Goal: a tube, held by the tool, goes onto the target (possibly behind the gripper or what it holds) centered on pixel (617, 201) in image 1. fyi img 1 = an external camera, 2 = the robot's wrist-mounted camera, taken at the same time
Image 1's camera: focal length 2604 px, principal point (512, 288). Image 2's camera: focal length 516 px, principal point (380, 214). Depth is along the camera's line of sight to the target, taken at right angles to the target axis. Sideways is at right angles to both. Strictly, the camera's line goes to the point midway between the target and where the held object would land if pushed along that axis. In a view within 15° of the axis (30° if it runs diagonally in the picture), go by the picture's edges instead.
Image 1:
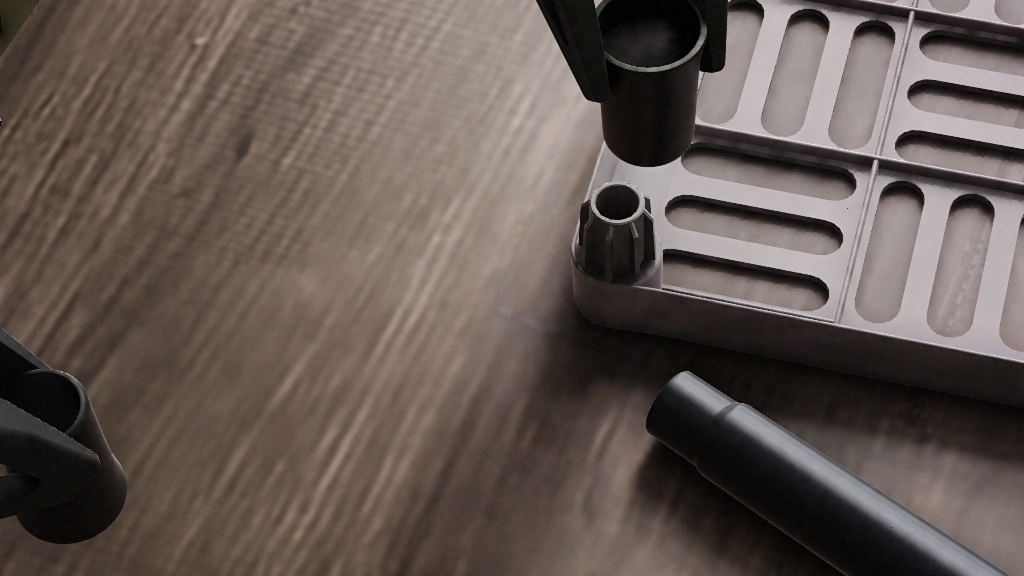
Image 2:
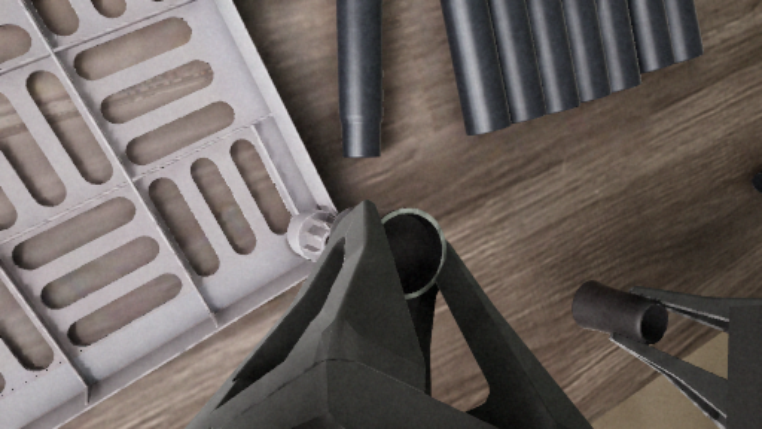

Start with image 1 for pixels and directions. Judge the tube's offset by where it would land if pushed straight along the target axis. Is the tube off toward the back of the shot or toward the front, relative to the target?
Toward the front
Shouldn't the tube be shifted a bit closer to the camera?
No
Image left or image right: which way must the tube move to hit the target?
Image left
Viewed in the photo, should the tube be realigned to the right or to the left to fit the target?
Left
